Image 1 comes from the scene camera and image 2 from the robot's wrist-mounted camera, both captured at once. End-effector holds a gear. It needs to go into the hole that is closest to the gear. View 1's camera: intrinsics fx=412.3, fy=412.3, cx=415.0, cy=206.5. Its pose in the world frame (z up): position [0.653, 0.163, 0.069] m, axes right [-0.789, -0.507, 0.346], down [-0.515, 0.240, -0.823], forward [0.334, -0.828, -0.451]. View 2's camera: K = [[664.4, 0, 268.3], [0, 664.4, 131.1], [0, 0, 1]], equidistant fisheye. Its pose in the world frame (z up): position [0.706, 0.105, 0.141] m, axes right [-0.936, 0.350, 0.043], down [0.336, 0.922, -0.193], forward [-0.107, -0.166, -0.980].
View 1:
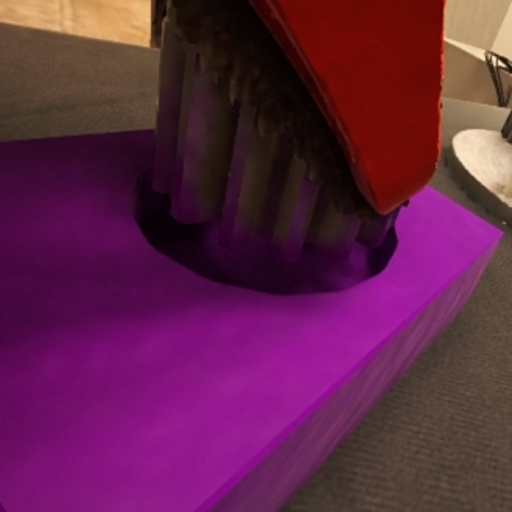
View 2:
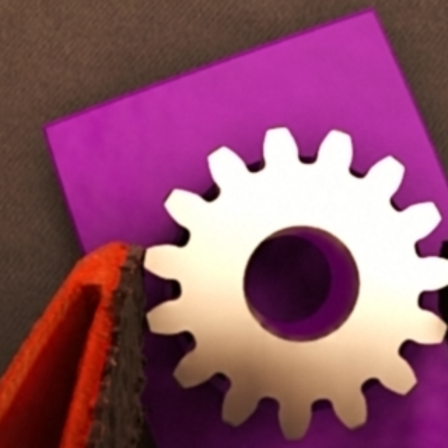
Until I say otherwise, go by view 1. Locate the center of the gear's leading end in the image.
(285, 189)
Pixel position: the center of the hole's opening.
(280, 206)
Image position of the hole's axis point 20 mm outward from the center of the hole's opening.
(304, 104)
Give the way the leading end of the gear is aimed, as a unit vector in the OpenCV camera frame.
[-0.35, 0.82, 0.45]
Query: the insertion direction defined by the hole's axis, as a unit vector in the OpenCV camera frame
[-0.35, 0.82, 0.45]
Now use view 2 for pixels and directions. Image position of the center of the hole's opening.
(296, 285)
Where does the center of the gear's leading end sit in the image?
(287, 278)
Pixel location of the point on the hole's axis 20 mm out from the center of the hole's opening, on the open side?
(308, 290)
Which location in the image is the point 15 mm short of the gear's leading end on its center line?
(294, 281)
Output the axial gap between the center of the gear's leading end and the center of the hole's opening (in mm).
2
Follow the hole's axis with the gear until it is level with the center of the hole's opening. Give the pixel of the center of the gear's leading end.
(286, 278)
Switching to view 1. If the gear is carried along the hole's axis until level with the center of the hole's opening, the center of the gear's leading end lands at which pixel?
(283, 200)
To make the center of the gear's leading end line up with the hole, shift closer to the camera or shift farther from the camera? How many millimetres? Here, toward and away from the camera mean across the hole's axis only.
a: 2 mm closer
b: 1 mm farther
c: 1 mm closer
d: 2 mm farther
a
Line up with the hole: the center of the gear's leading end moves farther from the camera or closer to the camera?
closer
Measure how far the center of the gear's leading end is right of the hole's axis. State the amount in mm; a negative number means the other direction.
0
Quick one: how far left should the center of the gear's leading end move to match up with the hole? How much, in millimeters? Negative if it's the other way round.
0
